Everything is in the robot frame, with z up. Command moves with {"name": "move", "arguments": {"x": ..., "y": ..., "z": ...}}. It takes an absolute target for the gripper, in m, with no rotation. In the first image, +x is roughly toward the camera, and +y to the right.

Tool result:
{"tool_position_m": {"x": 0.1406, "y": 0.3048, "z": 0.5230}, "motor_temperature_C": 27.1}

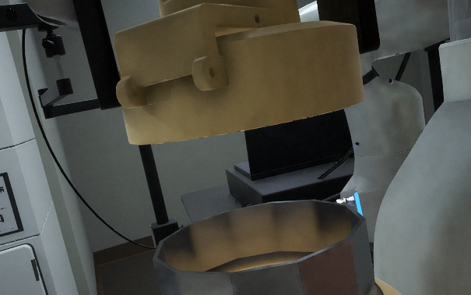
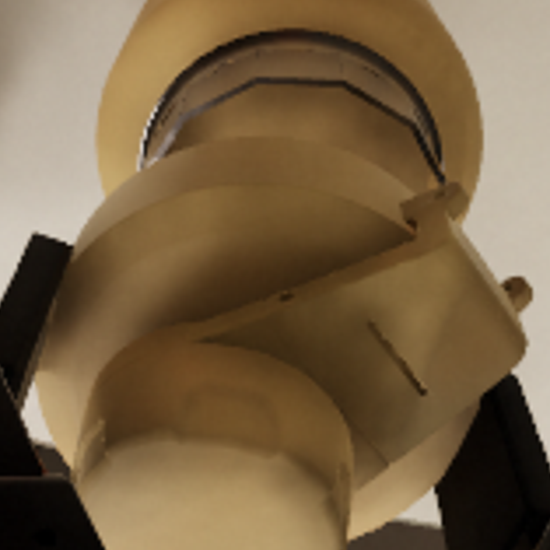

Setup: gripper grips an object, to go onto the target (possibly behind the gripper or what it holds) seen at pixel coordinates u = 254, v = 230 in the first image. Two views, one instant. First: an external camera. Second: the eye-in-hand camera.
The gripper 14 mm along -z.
{"name": "move", "arguments": {"x": 0.1406, "y": 0.3048, "z": 0.5090}}
